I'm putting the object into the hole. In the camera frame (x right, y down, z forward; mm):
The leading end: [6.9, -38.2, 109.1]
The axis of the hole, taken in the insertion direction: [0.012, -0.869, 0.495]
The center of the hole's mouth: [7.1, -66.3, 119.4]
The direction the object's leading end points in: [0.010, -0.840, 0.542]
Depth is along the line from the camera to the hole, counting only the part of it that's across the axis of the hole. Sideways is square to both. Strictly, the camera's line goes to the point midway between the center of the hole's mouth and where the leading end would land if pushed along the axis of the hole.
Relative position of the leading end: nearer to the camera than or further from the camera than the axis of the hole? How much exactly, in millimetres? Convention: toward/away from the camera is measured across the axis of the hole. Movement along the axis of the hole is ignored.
further, 4.9 mm

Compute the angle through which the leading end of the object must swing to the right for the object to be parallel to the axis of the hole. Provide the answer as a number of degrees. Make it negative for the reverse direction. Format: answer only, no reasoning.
0

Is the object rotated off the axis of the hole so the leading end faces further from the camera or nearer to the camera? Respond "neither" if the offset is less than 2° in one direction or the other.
further
